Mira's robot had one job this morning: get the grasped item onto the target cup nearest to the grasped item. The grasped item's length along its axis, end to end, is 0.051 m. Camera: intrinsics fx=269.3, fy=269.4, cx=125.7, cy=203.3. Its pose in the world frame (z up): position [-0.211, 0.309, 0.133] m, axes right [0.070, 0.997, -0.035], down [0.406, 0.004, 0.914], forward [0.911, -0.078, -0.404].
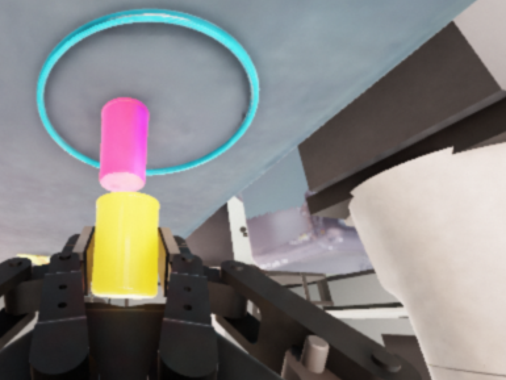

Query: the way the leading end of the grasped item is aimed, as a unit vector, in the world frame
[-0.02, 0.00, -1.00]
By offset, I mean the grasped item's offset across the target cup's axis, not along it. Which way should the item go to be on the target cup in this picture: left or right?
left
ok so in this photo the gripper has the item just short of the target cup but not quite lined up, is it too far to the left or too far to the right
too far to the right
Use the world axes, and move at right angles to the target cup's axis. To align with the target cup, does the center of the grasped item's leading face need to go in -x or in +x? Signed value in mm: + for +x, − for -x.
+0.9
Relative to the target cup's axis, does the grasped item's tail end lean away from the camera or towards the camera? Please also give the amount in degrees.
Away, 1°
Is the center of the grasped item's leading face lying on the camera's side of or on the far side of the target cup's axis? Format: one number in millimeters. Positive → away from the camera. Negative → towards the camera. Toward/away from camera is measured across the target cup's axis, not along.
-1.3
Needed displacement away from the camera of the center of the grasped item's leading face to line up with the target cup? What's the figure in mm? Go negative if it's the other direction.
+1.3
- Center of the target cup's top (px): (122,184)
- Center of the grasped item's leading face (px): (127,204)
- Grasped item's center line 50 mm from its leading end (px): (124,293)
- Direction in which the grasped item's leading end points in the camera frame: [0.04, -0.92, 0.39]
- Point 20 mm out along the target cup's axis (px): (120,214)
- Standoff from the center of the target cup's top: 14.2 mm
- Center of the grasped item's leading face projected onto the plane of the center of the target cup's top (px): (128,183)
